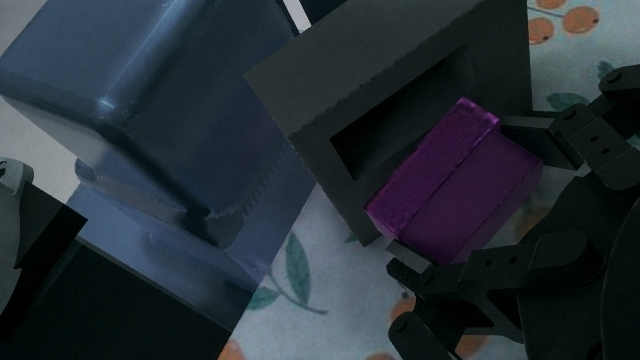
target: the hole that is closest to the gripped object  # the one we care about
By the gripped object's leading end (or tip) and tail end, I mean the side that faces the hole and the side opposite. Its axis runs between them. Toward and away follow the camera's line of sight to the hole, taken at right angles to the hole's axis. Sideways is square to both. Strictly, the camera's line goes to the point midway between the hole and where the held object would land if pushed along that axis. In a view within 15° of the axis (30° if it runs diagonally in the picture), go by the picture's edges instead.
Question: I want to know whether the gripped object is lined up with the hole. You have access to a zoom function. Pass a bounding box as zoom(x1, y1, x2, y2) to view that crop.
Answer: zoom(240, 0, 580, 340)
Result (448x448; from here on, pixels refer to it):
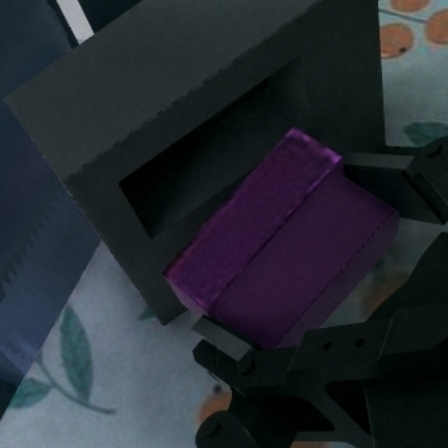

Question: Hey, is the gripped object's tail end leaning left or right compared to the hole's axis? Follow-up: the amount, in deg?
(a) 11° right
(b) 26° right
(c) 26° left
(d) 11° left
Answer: a

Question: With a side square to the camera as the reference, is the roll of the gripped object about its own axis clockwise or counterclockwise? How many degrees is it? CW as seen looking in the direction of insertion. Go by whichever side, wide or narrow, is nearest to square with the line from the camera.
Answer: 14° clockwise

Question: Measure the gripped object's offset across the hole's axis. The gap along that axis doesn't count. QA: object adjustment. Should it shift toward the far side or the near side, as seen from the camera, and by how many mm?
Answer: Near side, 18.2 mm

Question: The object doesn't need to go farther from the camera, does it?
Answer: No, it doesn't.

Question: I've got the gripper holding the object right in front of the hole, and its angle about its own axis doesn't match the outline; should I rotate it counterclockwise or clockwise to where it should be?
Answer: Rotate it 3° clockwise.

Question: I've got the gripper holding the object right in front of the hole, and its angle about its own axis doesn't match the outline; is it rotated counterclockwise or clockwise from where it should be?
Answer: It's rotated 3° counterclockwise from where it should be.

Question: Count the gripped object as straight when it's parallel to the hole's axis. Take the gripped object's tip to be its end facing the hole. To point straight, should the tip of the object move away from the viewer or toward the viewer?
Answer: away

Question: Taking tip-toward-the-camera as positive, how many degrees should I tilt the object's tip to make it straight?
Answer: -9 degrees
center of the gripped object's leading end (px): (235, 218)
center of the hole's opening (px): (221, 152)
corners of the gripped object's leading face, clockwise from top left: (294, 125), (302, 171), (182, 304), (160, 272)
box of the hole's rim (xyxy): [117, 54, 313, 240]
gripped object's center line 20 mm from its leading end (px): (282, 252)
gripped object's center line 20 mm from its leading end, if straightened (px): (271, 259)
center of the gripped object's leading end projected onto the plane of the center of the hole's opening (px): (217, 197)
